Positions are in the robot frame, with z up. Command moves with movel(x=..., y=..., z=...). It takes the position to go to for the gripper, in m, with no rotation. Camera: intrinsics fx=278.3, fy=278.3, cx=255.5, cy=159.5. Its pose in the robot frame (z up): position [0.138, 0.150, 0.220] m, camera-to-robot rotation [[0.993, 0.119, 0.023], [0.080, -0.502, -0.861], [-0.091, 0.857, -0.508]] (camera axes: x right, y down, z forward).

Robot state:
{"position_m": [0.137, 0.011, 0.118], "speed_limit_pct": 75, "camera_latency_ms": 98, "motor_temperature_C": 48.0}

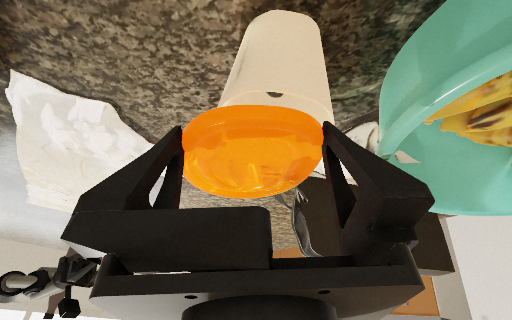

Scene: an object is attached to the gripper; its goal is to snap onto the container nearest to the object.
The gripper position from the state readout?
[0.137, 0.011, 0.118]
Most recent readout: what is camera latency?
98 ms
